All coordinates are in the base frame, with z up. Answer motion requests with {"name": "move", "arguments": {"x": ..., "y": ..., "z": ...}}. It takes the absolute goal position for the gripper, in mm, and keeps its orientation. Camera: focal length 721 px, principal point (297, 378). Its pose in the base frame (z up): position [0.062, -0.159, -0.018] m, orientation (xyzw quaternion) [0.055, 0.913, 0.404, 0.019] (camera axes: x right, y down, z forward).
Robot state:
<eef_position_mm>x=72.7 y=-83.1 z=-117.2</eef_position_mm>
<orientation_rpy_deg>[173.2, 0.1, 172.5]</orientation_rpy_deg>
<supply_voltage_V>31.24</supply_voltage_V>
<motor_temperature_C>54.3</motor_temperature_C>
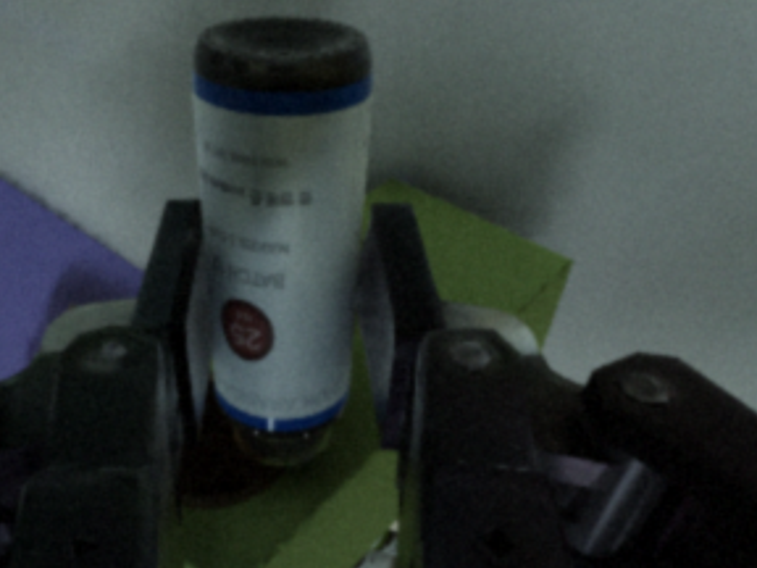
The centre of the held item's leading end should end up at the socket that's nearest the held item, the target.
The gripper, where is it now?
x=72.7 y=-83.1 z=-117.2

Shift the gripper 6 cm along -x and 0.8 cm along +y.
{"name": "move", "arguments": {"x": 12.7, "y": -75.1, "z": -117.2}}

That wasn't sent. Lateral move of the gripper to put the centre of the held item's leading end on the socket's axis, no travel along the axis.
{"name": "move", "arguments": {"x": 86.9, "y": -84.7, "z": -120.2}}
